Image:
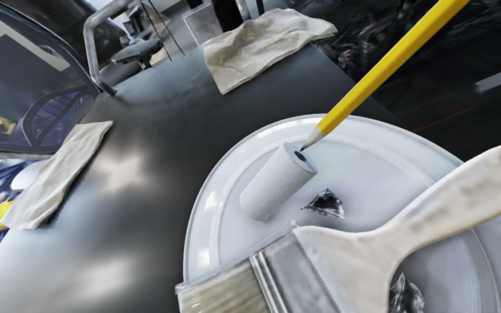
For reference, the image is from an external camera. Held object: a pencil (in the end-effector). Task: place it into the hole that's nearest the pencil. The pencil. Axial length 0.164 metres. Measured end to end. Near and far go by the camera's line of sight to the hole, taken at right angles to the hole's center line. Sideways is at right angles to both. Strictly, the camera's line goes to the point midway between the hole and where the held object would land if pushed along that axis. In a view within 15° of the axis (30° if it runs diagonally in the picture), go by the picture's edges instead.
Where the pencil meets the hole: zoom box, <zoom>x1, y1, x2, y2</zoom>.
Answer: <zoom>260, 90, 360, 190</zoom>
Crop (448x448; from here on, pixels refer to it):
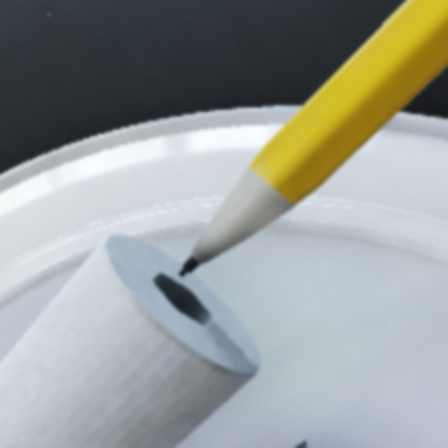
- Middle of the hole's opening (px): (183, 299)
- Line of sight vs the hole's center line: 73 degrees
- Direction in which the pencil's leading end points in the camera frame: [-0.59, 0.69, 0.41]
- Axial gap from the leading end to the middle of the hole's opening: 0.9 mm
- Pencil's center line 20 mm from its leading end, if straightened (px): (315, 130)
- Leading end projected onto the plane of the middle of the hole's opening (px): (174, 281)
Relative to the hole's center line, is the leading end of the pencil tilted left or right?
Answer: Left
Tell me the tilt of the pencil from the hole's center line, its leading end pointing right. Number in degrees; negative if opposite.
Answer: -2
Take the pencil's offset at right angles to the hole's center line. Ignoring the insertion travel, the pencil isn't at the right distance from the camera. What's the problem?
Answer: It's too far from the camera.
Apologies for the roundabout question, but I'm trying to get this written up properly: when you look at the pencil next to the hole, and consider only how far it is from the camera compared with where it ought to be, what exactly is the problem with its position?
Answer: It's too far from the camera
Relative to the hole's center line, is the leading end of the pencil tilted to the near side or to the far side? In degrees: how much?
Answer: 5 degrees to the near side
